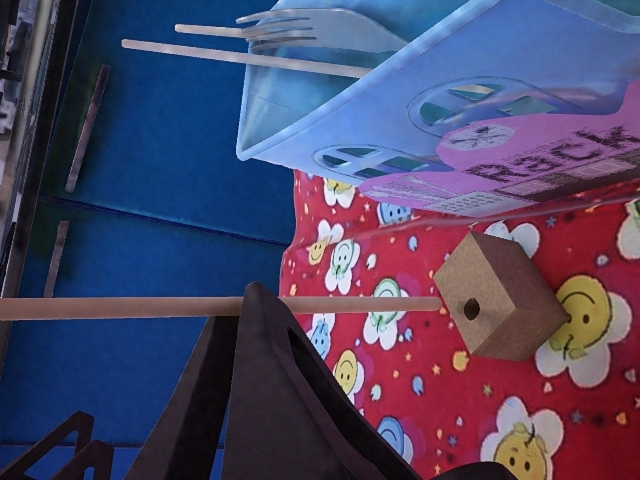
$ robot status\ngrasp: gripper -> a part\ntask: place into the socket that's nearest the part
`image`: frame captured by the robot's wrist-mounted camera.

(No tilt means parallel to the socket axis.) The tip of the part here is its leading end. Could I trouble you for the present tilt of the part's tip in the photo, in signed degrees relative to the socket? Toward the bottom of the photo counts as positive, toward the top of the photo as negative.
-5°
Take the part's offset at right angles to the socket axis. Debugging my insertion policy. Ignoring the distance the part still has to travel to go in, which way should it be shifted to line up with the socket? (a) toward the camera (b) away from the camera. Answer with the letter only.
a
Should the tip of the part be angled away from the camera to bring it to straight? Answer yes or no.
no
